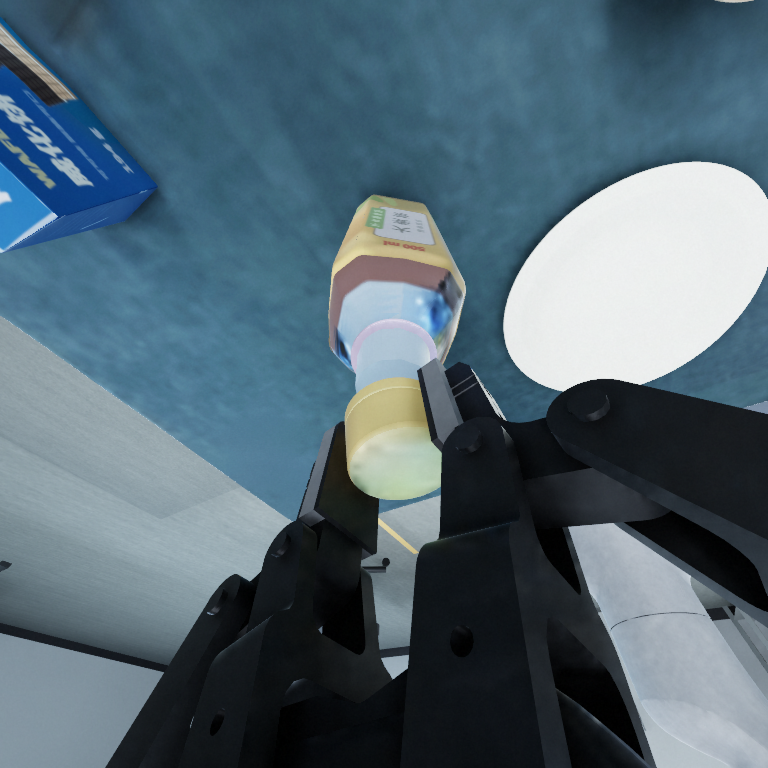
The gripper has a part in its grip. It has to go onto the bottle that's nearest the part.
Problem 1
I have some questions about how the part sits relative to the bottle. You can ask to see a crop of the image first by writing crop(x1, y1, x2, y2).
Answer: crop(300, 330, 470, 500)
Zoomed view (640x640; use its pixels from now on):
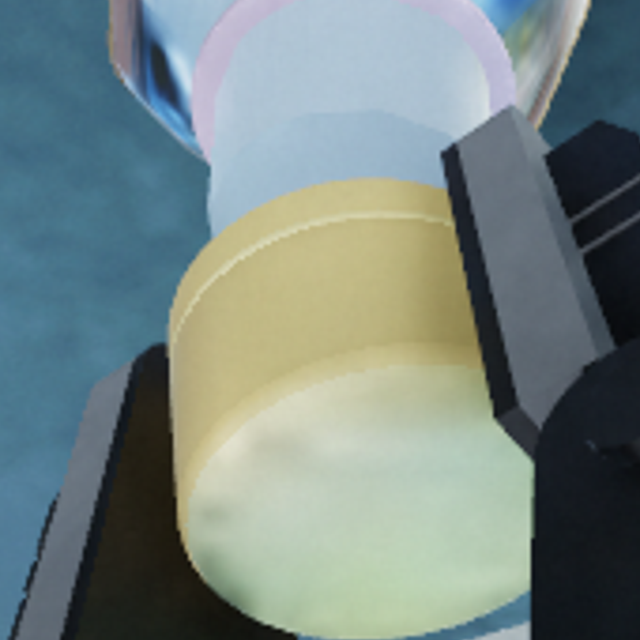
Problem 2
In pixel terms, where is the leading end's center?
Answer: (354, 327)
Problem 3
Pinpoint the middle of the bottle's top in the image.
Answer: (353, 230)
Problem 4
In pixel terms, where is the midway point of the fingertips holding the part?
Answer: (367, 360)
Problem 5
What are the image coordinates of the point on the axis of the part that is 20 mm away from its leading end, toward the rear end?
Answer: (389, 510)
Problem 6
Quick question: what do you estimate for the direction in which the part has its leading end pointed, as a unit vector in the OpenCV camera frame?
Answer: [-0.10, -0.59, 0.80]
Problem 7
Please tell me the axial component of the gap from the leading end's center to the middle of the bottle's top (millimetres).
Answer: 9.9 mm
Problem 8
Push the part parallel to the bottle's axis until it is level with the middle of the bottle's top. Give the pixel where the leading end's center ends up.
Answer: (355, 253)
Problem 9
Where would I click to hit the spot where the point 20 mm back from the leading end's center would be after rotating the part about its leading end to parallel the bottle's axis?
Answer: (352, 517)
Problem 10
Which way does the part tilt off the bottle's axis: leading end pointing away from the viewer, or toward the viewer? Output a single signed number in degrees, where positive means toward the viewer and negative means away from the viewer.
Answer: -2
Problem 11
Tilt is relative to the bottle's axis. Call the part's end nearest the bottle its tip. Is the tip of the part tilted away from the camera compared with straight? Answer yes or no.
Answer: yes
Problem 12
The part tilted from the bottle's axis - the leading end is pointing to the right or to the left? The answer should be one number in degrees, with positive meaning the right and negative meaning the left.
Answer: -8
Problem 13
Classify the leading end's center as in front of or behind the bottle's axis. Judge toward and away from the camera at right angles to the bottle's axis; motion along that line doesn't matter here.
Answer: behind
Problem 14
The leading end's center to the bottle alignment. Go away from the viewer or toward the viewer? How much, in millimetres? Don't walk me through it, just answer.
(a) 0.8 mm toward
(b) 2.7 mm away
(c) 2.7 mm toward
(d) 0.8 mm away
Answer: c
